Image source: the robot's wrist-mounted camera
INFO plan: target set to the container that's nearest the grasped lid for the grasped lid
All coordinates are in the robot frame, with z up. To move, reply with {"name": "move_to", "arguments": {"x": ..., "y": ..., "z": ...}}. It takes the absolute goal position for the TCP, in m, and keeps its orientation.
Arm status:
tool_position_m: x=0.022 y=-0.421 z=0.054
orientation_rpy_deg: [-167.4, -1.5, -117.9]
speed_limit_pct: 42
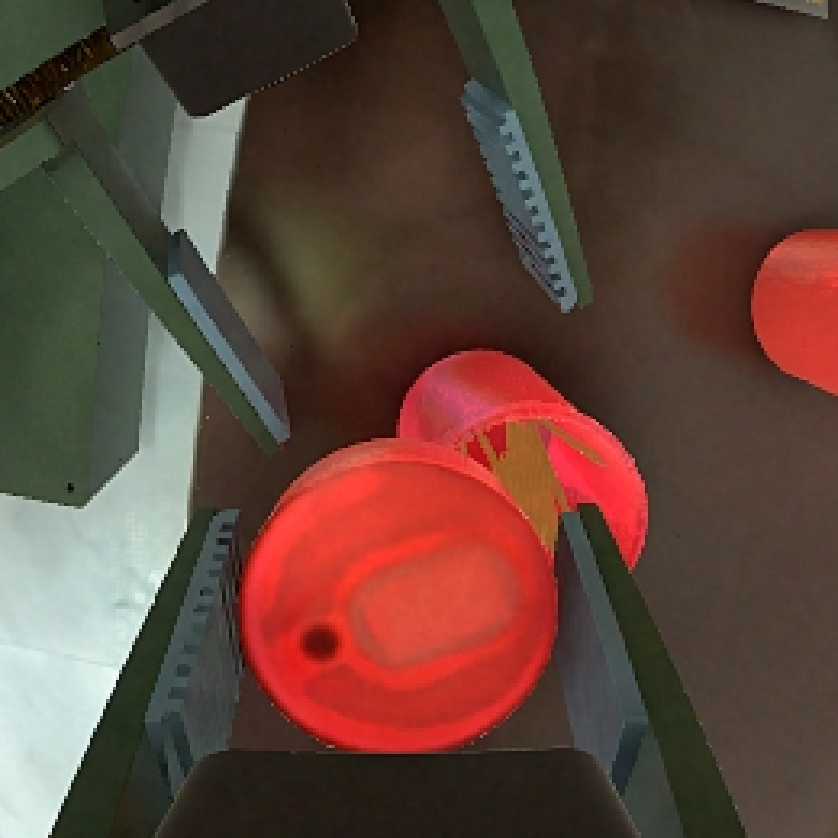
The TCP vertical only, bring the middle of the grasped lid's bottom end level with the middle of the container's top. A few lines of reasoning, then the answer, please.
Now at x=0.022 y=-0.421 z=0.054
Move by x=0.000 y=0.000 z=-0.009
x: 0.022 + 0.000 = 0.022
y: -0.421 + 0.000 = -0.421
z: 0.054 - 0.009 = 0.045
Answer: {"name": "move_to", "arguments": {"x": 0.022, "y": -0.421, "z": 0.045}}
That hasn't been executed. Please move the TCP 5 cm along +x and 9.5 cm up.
{"name": "move_to", "arguments": {"x": 0.072, "y": -0.421, "z": 0.149}}
